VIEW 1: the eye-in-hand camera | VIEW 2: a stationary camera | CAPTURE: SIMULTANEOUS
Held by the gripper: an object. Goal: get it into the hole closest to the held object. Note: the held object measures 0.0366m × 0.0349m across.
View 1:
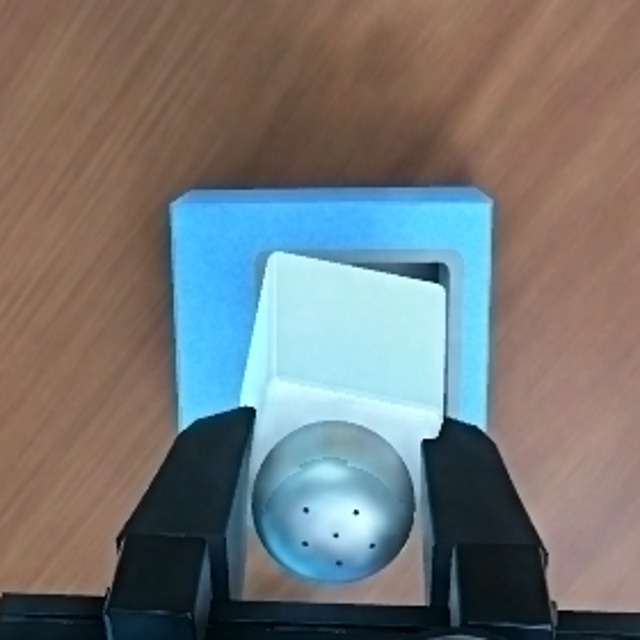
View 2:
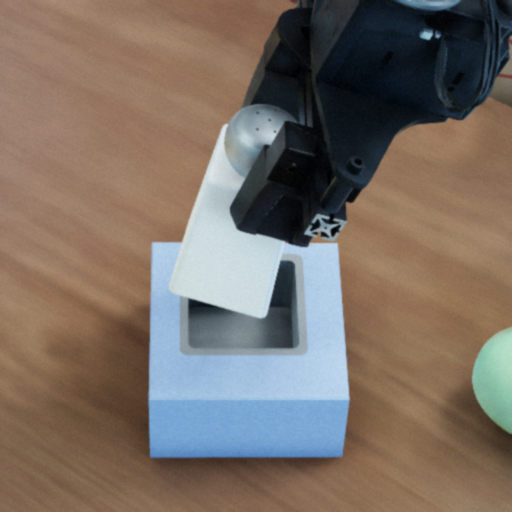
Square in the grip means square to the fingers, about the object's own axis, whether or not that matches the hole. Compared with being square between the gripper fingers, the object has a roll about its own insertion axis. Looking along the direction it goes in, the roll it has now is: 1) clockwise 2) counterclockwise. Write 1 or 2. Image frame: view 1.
1
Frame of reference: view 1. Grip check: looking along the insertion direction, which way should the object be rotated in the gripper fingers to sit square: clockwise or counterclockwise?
Counterclockwise
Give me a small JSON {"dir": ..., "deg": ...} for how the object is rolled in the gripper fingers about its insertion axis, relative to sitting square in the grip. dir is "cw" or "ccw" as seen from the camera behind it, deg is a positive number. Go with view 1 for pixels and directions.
{"dir": "cw", "deg": 12}
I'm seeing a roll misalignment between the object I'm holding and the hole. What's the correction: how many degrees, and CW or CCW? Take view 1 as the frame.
13° CCW
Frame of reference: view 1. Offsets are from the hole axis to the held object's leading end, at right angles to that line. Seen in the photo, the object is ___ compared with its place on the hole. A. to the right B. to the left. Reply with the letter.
B
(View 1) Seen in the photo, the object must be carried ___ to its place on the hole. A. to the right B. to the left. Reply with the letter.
A
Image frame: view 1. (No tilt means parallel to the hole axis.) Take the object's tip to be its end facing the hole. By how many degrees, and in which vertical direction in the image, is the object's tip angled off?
10° up
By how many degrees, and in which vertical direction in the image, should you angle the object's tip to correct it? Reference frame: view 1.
10° down
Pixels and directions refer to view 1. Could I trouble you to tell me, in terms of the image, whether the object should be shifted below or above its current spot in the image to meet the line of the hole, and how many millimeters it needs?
Below, 6 mm
